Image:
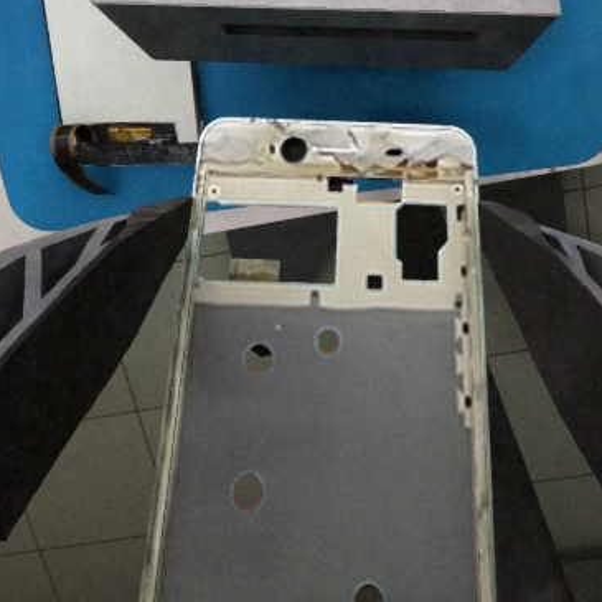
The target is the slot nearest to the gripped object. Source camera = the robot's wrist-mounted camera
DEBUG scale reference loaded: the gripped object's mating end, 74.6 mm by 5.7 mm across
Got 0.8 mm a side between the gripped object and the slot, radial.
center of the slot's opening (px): (350, 32)
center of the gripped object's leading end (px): (339, 122)
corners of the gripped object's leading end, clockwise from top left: (214, 115), (464, 125), (458, 129), (219, 119)
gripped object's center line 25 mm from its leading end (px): (335, 217)
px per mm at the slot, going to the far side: 1.4
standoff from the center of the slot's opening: 27.3 mm
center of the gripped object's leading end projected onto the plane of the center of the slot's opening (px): (342, 33)
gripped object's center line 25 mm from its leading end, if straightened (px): (335, 217)
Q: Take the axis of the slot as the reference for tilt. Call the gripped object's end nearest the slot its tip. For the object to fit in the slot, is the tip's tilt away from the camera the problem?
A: No
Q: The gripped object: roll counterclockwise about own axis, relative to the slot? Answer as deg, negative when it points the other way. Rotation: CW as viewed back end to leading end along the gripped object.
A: -2
